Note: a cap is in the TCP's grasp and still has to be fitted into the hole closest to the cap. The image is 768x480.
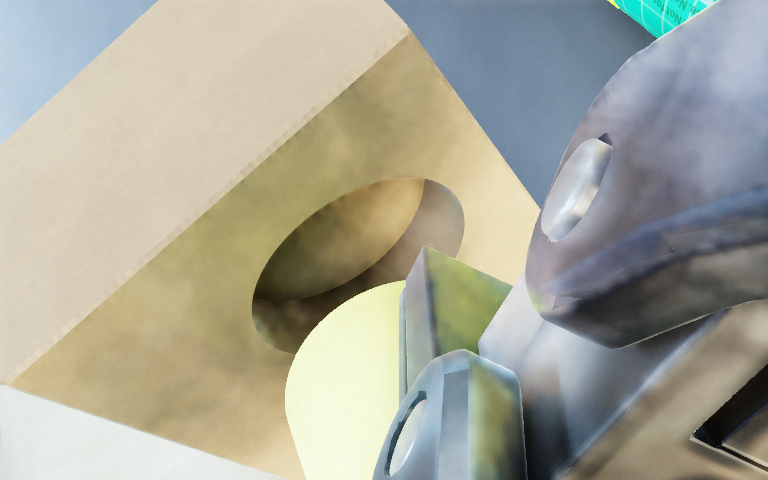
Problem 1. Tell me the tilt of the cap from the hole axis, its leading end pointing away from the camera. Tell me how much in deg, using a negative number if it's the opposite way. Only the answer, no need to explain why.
+24

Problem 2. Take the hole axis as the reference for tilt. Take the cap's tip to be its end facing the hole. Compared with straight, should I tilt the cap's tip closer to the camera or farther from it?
Closer to the camera.

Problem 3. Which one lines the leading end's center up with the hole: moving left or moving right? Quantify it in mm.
right, 4 mm

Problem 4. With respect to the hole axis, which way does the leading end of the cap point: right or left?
right
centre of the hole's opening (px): (362, 271)
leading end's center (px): (402, 383)
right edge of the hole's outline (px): (461, 205)
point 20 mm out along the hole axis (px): (437, 380)
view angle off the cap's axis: 39°
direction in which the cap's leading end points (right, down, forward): [-0.28, -0.43, 0.86]
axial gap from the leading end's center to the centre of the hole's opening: 17 mm
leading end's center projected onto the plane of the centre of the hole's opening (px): (340, 289)
